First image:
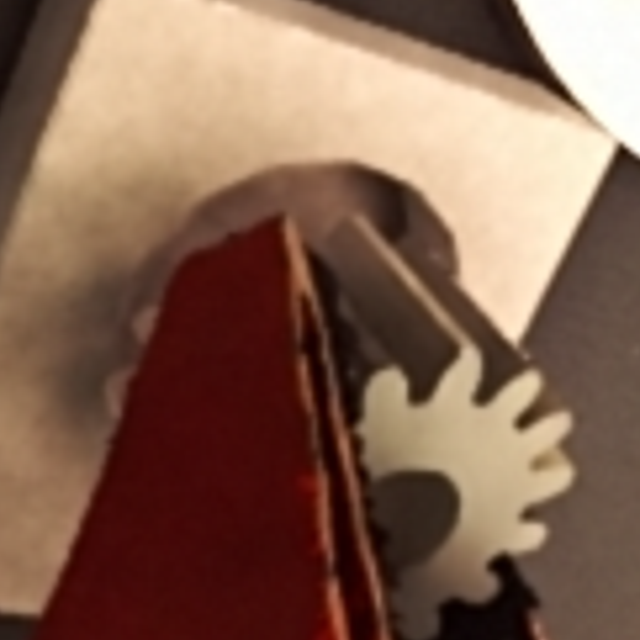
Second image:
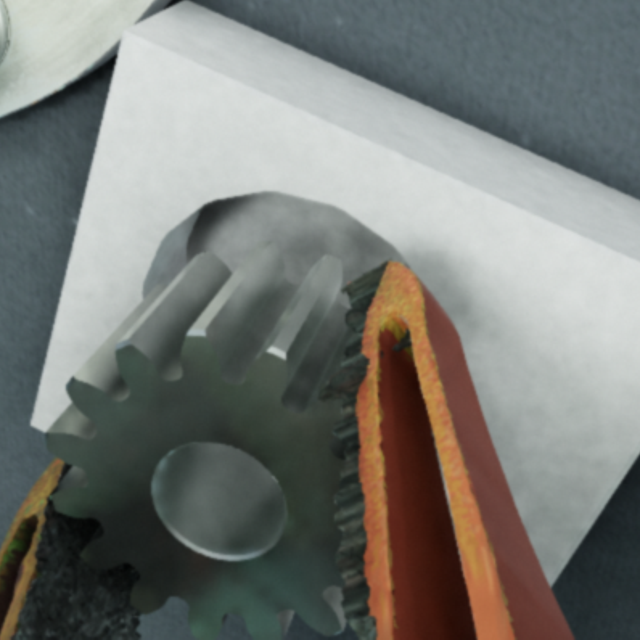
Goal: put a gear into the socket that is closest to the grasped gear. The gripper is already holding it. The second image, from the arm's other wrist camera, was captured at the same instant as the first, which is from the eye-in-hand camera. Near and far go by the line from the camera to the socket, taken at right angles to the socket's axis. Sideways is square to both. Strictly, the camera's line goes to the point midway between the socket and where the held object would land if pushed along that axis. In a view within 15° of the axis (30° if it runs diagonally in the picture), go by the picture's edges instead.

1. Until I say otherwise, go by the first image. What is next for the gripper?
Tilt the gear's tail end 4.0 degrees closer to the camera, pivoting on its leading end. Move the gear 3.6 mm right. Then guide it straight in.
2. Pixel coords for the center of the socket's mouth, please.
(295, 330)
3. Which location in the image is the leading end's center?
(288, 378)
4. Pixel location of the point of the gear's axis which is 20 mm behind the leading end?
(364, 495)
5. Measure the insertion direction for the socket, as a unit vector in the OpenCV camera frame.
[-0.36, -0.32, 0.88]
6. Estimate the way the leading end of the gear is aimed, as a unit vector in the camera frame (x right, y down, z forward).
[-0.39, -0.38, 0.84]
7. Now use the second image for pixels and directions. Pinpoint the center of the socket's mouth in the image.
(286, 340)
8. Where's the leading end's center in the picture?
(280, 389)
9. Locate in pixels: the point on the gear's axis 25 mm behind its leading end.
(219, 500)
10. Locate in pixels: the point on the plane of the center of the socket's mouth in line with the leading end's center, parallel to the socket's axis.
(297, 362)
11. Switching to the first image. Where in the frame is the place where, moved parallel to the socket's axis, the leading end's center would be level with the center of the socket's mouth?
(267, 344)
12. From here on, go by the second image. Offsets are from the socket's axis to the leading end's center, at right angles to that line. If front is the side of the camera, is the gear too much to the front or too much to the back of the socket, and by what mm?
Too much to the back, 2.1 mm.
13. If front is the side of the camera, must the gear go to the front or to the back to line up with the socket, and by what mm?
To the front, 2.1 mm.
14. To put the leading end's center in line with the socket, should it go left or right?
left
